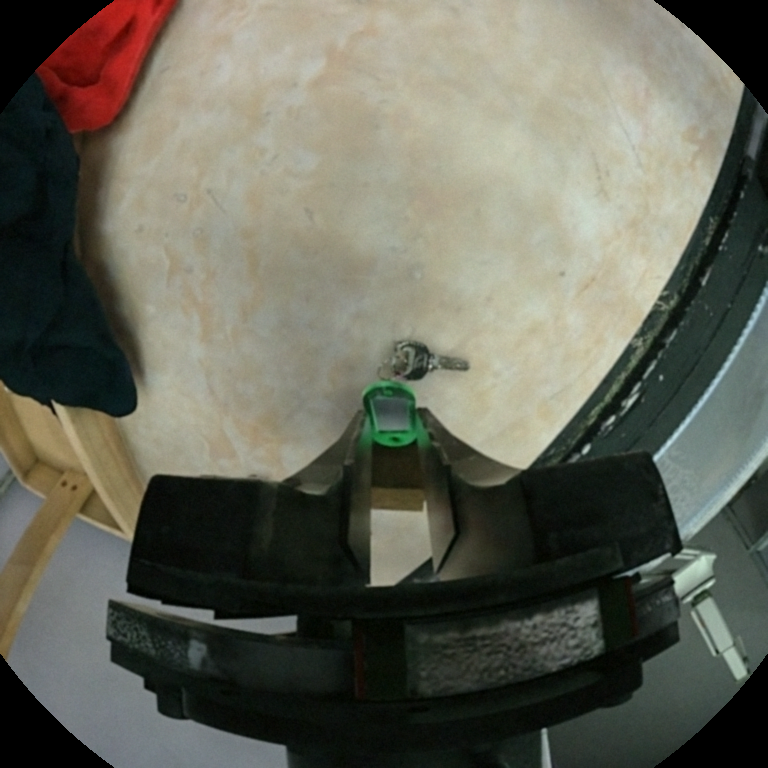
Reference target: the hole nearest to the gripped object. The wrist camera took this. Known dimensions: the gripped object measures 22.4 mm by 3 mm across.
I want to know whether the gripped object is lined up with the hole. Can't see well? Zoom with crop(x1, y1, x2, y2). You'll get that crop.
crop(340, 340, 500, 500)
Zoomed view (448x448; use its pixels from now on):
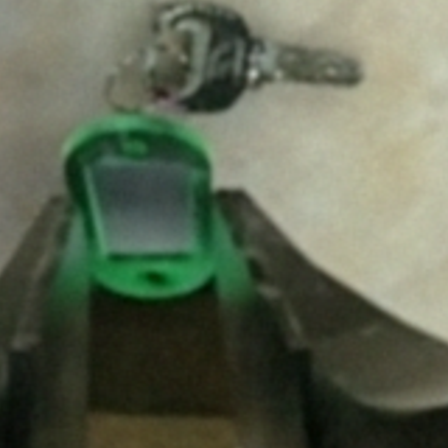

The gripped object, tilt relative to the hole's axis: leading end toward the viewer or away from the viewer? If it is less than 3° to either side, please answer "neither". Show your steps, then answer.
If it were straight, the gripped object would be seen about 29° from end-on
It's seen about 28° from end-on
Its back end leans 29 - 28 = 1° toward the viewer, so its leading end points away from the viewer
So: neither

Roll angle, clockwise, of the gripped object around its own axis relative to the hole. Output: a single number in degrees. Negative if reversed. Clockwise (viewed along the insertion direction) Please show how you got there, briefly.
Across its leading end, its midline runs from (126, 291) to (184, 290)
Matched to the hole, that would run from (126, 290) to (183, 291)
So it's rolled about 2° anticlockwise
So: -2

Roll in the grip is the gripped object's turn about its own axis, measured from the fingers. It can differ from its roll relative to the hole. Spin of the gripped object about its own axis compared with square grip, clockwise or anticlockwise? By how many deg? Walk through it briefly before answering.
Across its leading end, its midline runs from (126, 291) to (184, 290)
Square in the fingers, that would run from (126, 293) to (183, 288)
So it's rolled about 5° clockwise
So: 5° clockwise

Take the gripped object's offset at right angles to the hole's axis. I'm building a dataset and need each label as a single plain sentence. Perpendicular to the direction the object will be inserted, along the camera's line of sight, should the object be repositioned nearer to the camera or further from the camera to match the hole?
It should be repositioned further from the camera.

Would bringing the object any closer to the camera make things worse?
Yes
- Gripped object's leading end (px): (155, 291)
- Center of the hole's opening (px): (154, 281)
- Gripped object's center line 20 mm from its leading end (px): (147, 233)
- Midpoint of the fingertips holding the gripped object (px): (144, 187)
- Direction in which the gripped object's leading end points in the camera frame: [0.10, 0.63, 0.77]
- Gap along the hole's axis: 11.7 mm
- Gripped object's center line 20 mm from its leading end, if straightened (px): (150, 231)
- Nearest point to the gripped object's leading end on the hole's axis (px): (151, 250)
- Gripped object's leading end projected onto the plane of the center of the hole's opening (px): (157, 320)
